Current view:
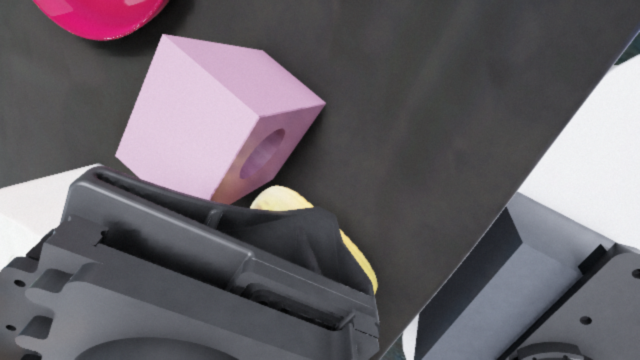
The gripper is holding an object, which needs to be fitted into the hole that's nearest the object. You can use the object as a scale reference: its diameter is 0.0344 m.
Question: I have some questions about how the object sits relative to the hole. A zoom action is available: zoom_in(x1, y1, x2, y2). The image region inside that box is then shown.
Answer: zoom_in(130, 80, 320, 270)
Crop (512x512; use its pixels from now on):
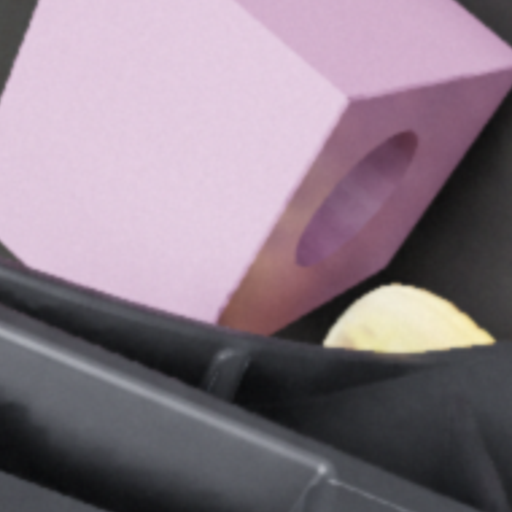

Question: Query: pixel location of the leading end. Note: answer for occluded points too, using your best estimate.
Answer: (342,318)

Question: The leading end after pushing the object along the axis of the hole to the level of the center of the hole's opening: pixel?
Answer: (296,278)

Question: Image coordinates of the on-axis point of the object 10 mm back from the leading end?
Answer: (378,348)

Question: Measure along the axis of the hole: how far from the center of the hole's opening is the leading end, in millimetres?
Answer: 13.3 mm

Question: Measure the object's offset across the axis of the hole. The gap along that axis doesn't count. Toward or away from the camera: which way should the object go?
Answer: Toward the camera

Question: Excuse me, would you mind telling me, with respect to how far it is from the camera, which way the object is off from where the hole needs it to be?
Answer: Too far from the camera

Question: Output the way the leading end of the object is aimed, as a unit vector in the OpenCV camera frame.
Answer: [-0.77, -0.63, 0.09]

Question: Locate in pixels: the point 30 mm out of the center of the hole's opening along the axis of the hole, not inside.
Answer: (465,292)

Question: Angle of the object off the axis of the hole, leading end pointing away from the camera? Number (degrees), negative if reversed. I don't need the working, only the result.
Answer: 0.7

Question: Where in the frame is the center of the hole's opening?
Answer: (358,199)

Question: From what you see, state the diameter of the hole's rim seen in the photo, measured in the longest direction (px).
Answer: 176 px

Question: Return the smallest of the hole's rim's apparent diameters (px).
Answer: 48 px

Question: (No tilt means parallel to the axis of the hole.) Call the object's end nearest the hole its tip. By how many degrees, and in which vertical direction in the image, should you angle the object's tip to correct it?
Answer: 1.6° up

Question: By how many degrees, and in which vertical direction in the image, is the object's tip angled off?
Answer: 1.6° down

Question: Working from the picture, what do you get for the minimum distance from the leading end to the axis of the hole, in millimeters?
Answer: 21.7 mm
